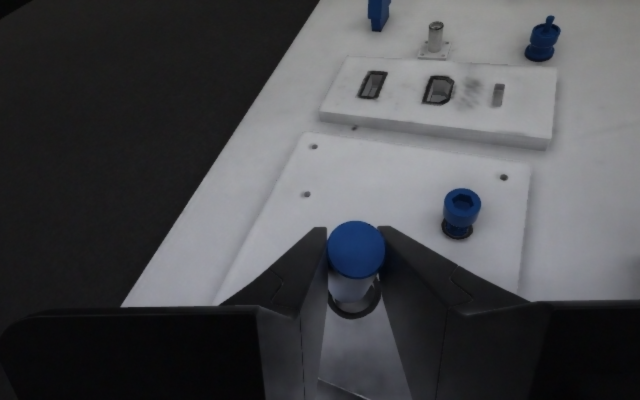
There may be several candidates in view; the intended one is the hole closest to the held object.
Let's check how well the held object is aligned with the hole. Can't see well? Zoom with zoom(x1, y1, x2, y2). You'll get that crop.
zoom(250, 160, 440, 350)
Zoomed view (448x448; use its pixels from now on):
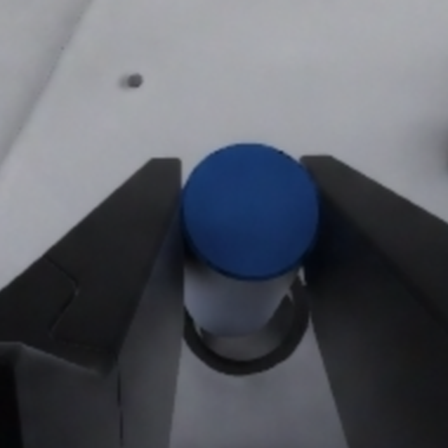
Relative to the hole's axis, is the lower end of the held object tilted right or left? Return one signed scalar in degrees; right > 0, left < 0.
-6
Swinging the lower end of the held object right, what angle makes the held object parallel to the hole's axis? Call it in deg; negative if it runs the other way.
6
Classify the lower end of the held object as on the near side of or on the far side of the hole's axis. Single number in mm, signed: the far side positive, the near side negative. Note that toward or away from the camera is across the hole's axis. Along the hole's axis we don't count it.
3
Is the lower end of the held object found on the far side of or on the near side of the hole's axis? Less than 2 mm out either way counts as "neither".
Far side
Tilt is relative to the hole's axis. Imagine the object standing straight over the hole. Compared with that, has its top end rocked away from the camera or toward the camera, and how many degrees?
Toward the camera, 14 degrees.
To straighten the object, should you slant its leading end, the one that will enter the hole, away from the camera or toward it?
toward
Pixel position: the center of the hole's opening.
(243, 308)
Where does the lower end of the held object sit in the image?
(230, 289)
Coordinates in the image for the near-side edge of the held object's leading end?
(246, 336)
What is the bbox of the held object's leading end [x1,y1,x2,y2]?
[182, 241, 278, 338]
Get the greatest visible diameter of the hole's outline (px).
102 px
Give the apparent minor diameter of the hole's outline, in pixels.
99 px
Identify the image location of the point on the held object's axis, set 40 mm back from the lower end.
(245, 229)
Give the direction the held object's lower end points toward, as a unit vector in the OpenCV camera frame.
[0.03, 0.39, 0.92]
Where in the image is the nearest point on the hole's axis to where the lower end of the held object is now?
(240, 303)
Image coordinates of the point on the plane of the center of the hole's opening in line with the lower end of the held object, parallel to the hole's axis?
(232, 294)
